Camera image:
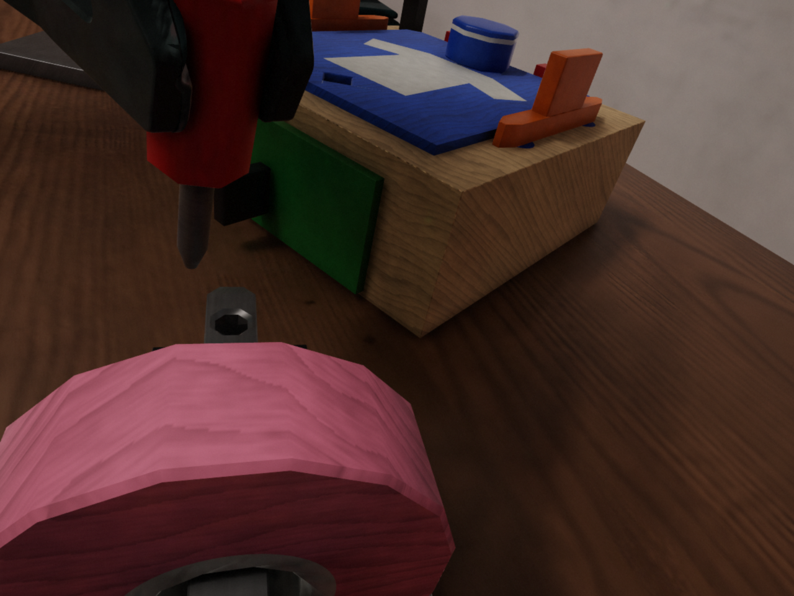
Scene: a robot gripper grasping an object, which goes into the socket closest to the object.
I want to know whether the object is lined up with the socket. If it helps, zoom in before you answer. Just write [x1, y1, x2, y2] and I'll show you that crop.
[80, 110, 400, 430]
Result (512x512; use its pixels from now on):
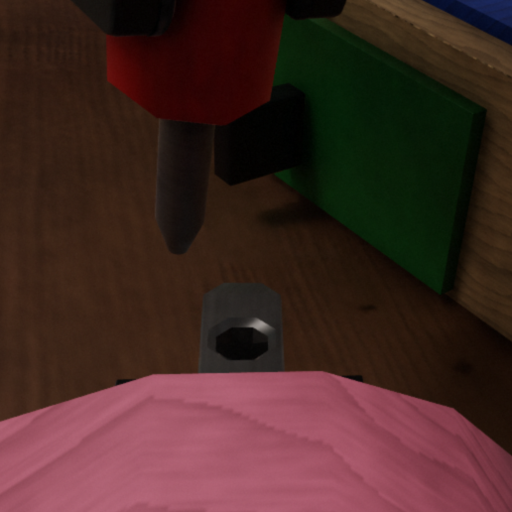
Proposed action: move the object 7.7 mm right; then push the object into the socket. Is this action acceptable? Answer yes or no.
No. Swing the object's top 5° left and 15° away from the camera, pivoting on its bottom. Then make that move, and slide it straight in.
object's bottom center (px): x=177, y=248
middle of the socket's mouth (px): x=242, y=338
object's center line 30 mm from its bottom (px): x=192, y=54
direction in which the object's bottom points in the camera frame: [-0.34, 0.59, 0.73]
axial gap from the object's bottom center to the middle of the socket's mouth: 15.4 mm
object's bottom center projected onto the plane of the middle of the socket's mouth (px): x=182, y=341
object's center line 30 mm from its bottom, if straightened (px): x=164, y=10
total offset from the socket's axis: 7.7 mm
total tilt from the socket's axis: 16°
